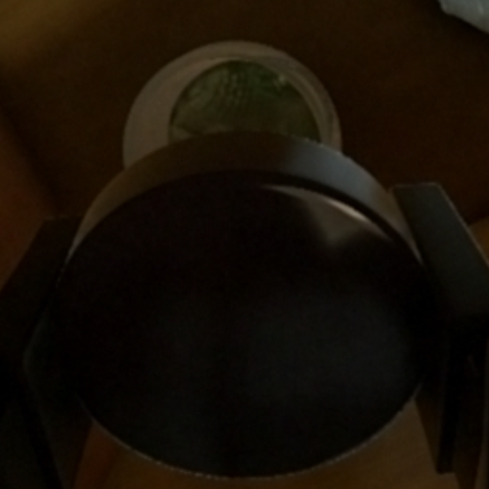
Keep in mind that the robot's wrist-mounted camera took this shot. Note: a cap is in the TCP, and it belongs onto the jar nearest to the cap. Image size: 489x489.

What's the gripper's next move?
Swing the cap's tail end 5.1 degrees left and 15.9 degrees up in the image, pivoting on its leading end. Move the cap 7.0 mm left and 13.4 mm up in the image. Then push it straight on.
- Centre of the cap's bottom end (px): (244, 294)
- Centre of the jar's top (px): (226, 152)
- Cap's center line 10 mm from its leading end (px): (243, 343)
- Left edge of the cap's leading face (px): (73, 297)
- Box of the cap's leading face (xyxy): [72, 128, 416, 419]
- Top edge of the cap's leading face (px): (244, 128)
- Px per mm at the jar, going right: 5.5
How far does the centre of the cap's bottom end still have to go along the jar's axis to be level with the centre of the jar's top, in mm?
Can't tell exactly from nearly end-on: roughly 37 to 50 mm. A side view would help.
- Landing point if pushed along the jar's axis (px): (265, 226)
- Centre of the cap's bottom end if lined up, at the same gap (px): (186, 188)
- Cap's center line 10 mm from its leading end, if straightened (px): (235, 321)
